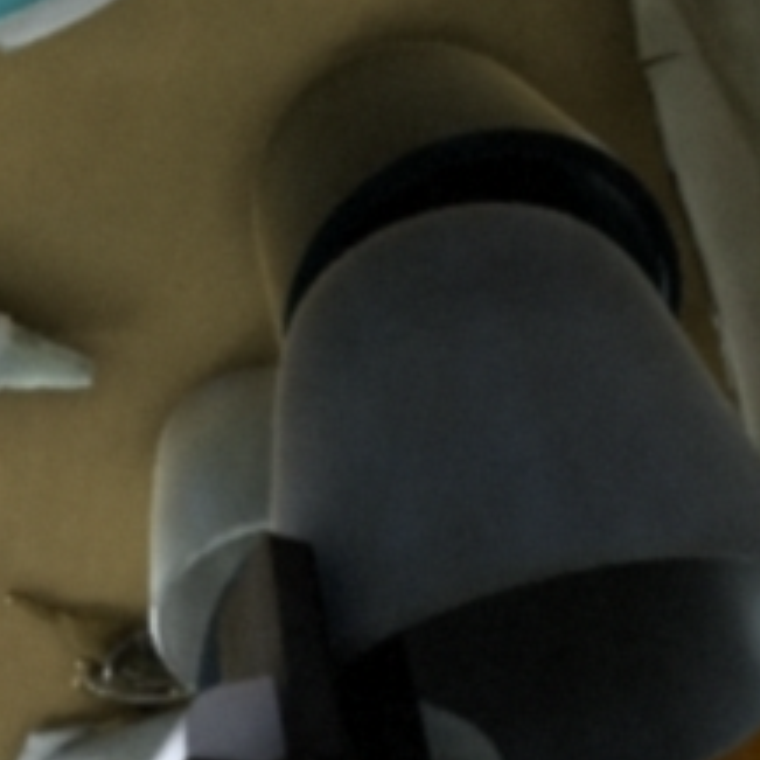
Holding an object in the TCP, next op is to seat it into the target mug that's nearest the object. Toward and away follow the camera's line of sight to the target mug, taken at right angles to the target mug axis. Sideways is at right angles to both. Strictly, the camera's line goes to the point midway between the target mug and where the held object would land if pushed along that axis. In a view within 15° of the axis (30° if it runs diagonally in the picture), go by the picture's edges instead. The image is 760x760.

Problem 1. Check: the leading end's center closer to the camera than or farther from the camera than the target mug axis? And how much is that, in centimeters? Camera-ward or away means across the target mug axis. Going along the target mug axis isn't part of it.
closer, 1.2 cm

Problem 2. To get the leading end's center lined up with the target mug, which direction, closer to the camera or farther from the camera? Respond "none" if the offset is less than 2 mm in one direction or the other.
farther

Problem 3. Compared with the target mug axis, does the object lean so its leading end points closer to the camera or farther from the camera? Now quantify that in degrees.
closer, 10.8°

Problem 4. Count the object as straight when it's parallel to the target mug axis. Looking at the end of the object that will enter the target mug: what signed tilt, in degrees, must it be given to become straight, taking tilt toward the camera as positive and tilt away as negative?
-10.8°

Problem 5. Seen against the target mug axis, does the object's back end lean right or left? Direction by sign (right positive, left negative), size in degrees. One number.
-9.5

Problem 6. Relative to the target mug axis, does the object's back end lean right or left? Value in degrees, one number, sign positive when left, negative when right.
+9.5

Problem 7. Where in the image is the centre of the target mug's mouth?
(495, 332)

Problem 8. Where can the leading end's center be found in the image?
(468, 351)

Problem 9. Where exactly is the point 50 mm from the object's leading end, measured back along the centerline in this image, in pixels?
(523, 546)

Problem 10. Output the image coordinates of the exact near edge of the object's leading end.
(386, 224)

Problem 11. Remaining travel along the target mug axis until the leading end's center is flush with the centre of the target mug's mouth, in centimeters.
2.0 cm

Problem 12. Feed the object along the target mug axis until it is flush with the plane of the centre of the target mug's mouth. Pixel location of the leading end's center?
(445, 307)
